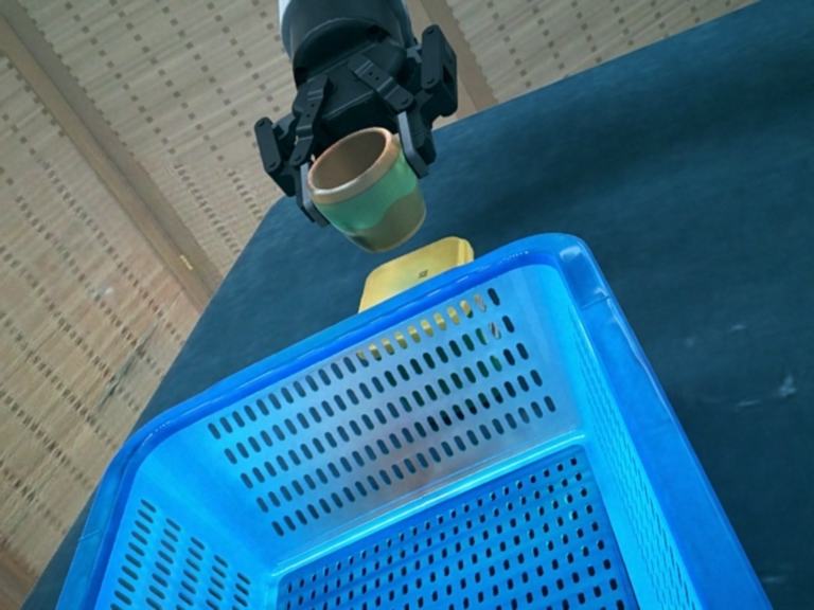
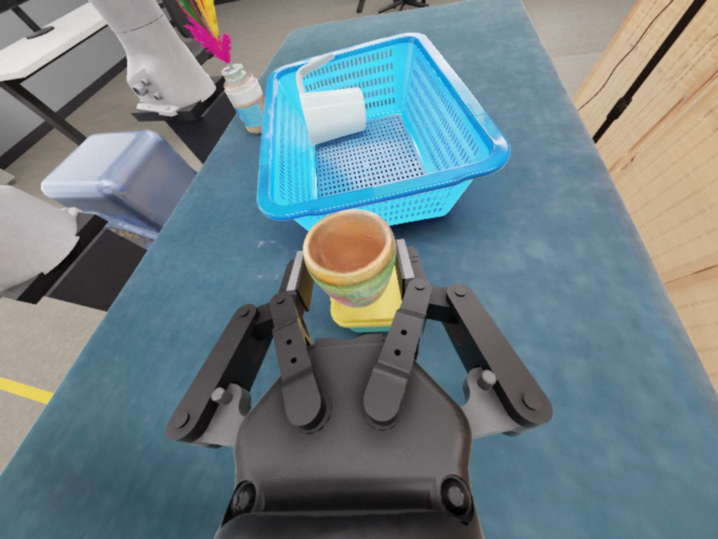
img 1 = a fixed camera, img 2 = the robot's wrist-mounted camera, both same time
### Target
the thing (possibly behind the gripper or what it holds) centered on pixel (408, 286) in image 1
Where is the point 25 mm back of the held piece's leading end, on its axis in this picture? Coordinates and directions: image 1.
(372, 195)
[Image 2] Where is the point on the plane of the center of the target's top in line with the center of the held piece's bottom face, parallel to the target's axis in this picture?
(363, 296)
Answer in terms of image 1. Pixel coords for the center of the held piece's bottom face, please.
(393, 227)
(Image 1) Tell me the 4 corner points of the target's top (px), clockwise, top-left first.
(366, 270), (460, 230), (456, 304), (350, 346)
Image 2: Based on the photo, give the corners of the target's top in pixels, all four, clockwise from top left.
(335, 243), (398, 237), (407, 318), (331, 321)
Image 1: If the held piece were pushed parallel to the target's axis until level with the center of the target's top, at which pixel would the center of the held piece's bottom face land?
(416, 266)
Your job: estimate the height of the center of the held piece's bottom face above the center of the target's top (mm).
30
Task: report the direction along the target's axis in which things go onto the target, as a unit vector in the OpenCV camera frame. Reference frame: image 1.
[0.47, 0.76, 0.45]
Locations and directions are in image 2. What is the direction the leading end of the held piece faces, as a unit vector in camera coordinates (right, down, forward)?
[0.14, 0.58, 0.80]
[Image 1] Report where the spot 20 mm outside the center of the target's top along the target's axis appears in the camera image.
(391, 259)
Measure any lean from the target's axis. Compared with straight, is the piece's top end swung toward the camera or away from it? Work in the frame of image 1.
The top end is swung toward the camera.
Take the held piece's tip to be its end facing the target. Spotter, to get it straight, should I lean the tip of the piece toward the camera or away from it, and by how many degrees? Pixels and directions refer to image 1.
Toward the camera, 8°
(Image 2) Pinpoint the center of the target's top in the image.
(367, 276)
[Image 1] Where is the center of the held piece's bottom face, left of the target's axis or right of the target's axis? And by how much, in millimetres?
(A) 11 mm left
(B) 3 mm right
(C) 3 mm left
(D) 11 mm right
D
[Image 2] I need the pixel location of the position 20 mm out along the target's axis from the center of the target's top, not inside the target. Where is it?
(365, 267)
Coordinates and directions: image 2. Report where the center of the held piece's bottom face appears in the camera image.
(358, 283)
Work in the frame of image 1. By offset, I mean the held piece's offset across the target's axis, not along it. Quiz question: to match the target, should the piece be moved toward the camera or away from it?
Toward it
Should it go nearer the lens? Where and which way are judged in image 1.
Yes
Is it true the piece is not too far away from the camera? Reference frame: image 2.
Yes
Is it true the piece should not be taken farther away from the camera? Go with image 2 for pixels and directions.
No
